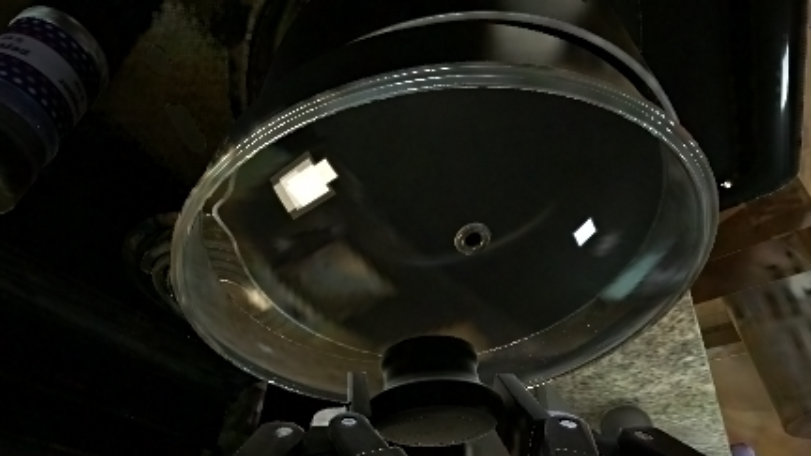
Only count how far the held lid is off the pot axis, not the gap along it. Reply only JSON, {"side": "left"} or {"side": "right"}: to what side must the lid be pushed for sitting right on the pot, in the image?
{"side": "right"}

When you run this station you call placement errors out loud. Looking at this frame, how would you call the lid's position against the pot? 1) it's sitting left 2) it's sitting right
1

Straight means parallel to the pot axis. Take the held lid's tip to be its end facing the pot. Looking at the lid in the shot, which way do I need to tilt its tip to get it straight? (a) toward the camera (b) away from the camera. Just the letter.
b

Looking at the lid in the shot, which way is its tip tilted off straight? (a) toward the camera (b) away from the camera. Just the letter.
a

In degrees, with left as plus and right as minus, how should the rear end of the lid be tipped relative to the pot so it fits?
+3°

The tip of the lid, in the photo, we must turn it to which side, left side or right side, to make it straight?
right

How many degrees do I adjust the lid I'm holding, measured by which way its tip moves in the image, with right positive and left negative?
3°

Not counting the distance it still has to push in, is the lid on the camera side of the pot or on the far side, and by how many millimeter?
On the camera side, 8 mm.

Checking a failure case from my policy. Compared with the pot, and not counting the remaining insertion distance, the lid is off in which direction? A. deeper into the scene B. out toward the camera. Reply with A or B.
B

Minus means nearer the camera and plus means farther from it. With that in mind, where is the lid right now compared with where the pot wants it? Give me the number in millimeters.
-8 mm
